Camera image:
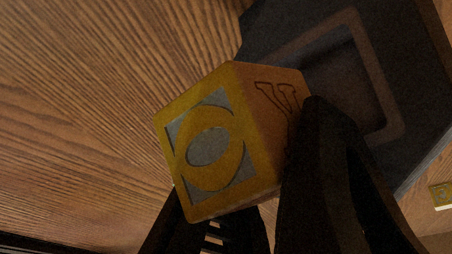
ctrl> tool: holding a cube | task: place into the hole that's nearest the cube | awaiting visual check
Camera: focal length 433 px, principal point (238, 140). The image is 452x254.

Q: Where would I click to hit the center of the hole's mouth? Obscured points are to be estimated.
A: (318, 96)

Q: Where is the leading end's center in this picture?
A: (278, 139)

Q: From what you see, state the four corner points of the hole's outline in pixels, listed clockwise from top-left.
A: (260, 72), (346, 20), (389, 125), (293, 164)

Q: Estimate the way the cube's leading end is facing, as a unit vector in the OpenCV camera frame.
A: [0.62, -0.06, 0.79]

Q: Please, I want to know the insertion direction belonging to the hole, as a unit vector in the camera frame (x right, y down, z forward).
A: [0.61, -0.06, 0.79]

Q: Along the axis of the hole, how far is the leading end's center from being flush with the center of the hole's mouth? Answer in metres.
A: 0.0266 m

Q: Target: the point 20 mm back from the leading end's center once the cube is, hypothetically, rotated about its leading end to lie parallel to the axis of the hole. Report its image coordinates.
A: (235, 143)

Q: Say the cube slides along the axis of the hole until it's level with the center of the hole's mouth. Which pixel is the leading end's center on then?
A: (320, 134)

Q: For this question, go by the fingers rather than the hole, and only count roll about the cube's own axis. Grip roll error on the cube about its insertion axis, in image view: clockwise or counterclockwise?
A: counterclockwise

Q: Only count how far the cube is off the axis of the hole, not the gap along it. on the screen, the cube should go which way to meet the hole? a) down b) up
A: b

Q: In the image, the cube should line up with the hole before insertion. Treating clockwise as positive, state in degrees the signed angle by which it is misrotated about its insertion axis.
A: -3°

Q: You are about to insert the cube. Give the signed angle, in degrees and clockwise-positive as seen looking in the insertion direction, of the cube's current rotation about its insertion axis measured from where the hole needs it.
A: -3°

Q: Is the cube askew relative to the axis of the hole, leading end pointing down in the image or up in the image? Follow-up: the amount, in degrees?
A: 0°

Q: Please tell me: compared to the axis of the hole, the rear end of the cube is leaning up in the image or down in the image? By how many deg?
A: 0°

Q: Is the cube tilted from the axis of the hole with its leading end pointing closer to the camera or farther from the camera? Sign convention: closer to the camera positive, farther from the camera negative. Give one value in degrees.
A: +1

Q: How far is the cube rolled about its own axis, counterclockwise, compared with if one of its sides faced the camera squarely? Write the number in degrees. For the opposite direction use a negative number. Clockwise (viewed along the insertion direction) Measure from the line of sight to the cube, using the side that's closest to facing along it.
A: +19
